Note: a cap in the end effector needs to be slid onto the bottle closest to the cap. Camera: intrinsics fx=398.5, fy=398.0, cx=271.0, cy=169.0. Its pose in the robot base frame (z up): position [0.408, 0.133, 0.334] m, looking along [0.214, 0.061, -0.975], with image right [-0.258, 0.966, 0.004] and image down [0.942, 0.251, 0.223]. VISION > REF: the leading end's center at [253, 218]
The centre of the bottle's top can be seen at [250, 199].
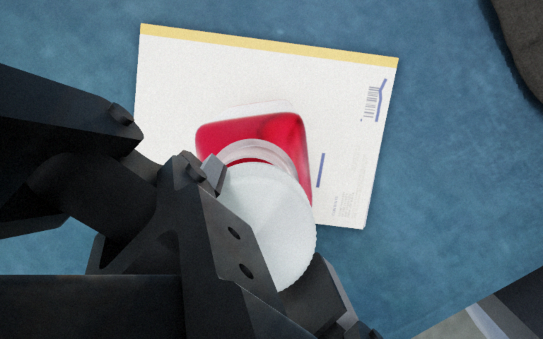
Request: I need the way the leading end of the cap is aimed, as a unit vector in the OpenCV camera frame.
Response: [-0.01, -0.24, 0.97]
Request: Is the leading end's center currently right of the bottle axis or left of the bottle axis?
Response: right
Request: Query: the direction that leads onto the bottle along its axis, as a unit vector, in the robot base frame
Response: [0.00, 0.00, -1.00]
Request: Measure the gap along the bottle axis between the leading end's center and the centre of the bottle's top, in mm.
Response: 14 mm
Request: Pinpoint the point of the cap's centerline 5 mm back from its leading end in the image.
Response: [253, 224]
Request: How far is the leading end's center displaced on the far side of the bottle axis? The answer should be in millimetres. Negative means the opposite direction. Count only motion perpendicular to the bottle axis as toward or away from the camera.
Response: 3
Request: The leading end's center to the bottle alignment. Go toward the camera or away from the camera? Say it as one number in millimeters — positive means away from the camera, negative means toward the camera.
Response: -3
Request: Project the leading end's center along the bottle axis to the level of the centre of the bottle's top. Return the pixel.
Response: [255, 206]
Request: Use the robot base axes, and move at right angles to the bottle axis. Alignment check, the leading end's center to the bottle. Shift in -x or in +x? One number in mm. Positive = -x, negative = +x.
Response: 2
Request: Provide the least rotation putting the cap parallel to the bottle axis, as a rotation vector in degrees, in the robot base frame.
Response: [1, -1, 0]
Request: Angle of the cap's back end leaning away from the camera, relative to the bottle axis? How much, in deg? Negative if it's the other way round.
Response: 1
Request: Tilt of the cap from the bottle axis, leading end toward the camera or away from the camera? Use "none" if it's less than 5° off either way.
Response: none
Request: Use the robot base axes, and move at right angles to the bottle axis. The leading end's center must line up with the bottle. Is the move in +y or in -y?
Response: -y
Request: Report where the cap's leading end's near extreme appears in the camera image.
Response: [261, 162]
